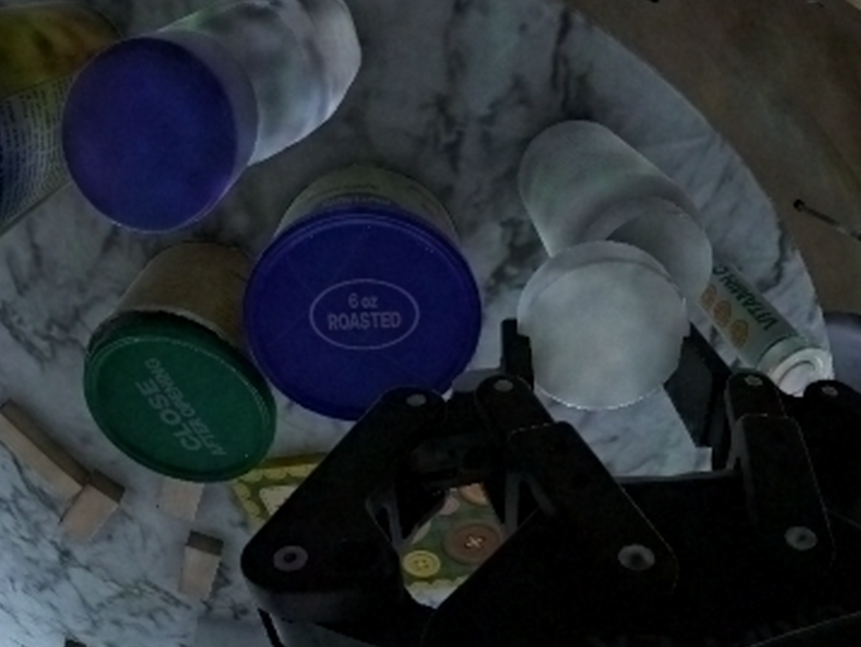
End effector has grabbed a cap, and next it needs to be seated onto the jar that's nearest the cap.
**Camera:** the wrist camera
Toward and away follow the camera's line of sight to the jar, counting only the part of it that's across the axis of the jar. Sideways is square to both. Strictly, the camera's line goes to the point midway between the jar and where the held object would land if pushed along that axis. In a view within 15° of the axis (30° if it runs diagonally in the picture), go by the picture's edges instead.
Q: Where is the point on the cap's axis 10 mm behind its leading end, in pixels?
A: (604, 333)
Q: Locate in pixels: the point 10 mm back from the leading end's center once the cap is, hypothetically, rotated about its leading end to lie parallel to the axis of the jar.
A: (608, 336)
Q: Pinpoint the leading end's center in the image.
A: (598, 317)
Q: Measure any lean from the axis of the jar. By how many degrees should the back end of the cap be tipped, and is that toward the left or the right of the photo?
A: 3°, toward the right.
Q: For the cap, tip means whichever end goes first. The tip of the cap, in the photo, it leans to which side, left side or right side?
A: right
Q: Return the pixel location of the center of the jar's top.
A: (652, 274)
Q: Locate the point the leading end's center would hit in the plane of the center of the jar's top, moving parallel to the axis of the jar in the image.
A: (591, 303)
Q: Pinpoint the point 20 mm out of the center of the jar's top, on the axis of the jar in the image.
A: (678, 309)
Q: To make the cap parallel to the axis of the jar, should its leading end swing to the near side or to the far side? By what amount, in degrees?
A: Near side, 9°
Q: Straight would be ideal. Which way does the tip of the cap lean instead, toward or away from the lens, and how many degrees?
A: Away from the lens, 9°
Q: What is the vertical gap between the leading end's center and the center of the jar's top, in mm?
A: 7.5 mm
